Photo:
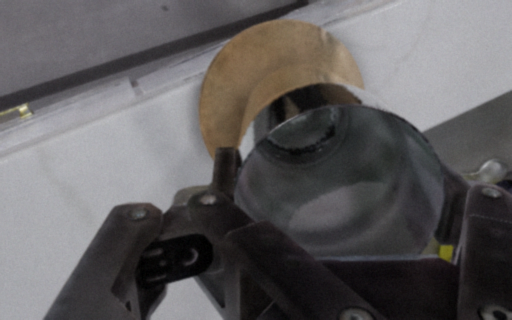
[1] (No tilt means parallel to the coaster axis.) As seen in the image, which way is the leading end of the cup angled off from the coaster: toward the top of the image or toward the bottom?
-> top
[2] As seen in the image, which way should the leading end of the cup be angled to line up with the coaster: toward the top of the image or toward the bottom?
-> bottom
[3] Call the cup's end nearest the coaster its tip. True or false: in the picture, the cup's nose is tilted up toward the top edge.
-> True
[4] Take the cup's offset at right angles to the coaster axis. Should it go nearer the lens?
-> Yes
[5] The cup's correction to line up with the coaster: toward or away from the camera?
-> Toward
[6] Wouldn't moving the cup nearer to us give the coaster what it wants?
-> Yes
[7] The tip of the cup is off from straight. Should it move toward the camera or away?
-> toward
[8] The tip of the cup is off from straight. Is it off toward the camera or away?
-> away
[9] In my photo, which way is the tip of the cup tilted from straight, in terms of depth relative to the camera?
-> Away from the camera
